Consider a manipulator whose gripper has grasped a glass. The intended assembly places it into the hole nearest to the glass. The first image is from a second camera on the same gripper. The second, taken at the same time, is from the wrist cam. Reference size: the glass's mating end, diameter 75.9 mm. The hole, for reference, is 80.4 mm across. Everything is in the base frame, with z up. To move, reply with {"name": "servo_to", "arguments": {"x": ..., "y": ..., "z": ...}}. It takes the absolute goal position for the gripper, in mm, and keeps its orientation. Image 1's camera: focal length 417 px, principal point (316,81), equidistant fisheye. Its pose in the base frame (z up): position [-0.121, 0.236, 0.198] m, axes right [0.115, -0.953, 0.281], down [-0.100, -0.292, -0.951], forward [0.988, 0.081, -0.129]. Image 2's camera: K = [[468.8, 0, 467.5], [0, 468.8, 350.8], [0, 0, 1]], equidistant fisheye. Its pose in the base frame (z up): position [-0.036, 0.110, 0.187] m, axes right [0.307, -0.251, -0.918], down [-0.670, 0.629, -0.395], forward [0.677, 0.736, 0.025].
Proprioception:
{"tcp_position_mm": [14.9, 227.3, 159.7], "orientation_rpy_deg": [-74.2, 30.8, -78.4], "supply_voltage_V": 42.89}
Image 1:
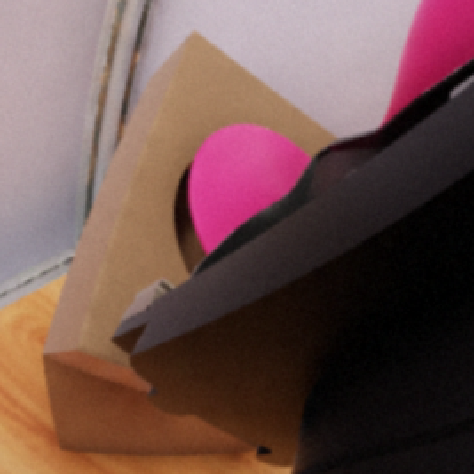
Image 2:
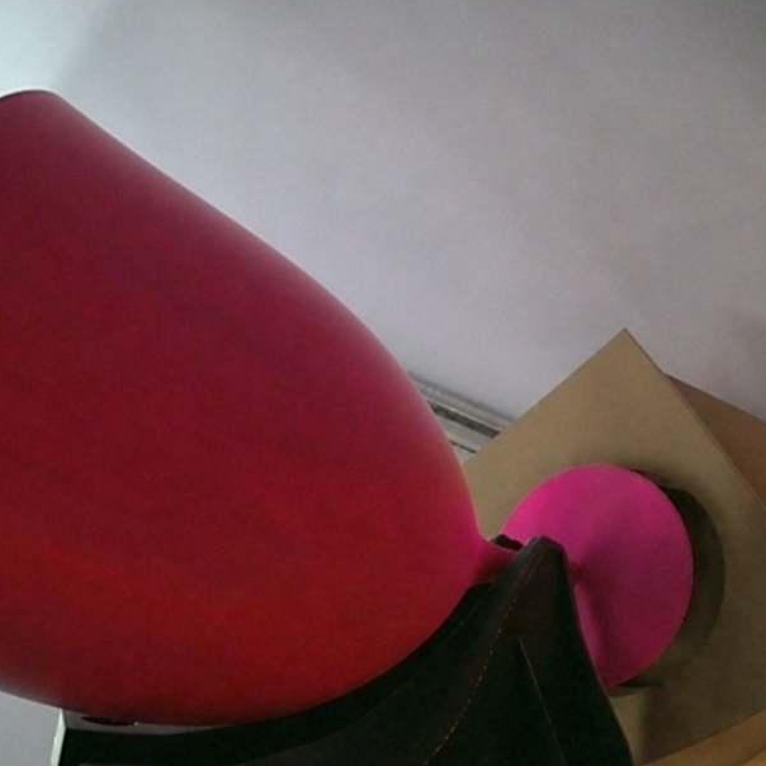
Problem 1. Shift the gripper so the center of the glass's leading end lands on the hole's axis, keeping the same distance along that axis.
{"name": "servo_to", "arguments": {"x": 13.8, "y": 223.6, "z": 156.6}}

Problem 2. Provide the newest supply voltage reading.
42.89 V
